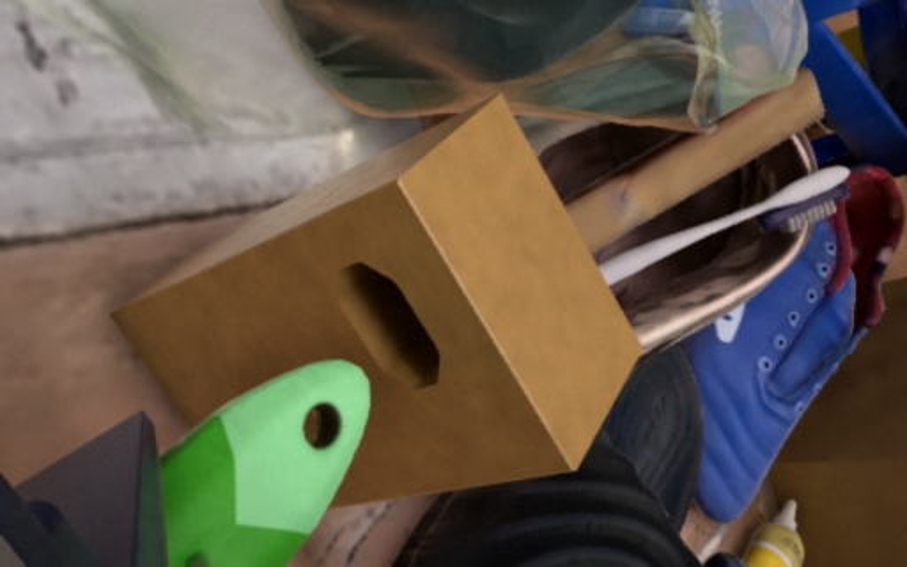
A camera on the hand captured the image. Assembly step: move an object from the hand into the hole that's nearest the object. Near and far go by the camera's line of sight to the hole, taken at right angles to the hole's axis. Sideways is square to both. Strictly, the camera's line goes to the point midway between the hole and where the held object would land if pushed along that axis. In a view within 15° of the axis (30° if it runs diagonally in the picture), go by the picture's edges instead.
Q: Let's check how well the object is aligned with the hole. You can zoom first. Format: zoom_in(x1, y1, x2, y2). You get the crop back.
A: zoom_in(130, 117, 580, 567)
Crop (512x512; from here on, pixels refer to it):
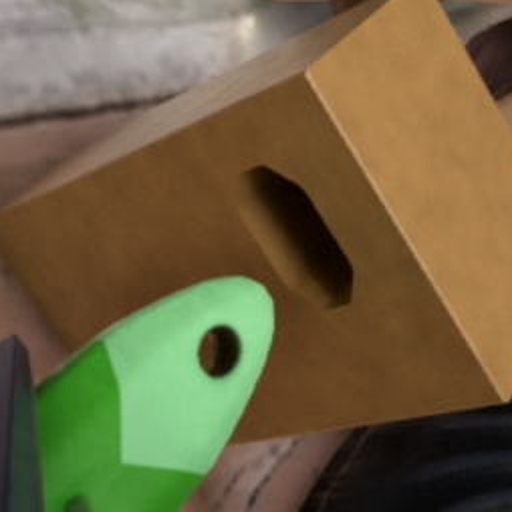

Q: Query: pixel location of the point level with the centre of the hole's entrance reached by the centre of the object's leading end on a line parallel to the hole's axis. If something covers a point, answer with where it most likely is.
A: (303, 245)

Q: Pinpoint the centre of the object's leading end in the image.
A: (260, 292)

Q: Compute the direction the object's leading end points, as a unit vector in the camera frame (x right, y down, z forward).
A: [0.52, -0.55, 0.65]

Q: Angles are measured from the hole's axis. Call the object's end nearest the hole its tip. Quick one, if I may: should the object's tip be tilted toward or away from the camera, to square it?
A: Away

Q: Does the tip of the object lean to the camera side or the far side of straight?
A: It leans to the camera side, by 7°.

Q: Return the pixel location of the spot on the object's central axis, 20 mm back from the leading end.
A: (183, 372)

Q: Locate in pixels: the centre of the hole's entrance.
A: (294, 239)

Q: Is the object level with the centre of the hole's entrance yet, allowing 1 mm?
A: no

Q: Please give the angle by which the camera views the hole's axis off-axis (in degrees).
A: 47°

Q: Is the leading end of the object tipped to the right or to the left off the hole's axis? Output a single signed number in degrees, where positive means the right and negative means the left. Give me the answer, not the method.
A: +1

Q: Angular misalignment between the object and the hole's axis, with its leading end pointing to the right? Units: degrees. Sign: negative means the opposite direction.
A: +1
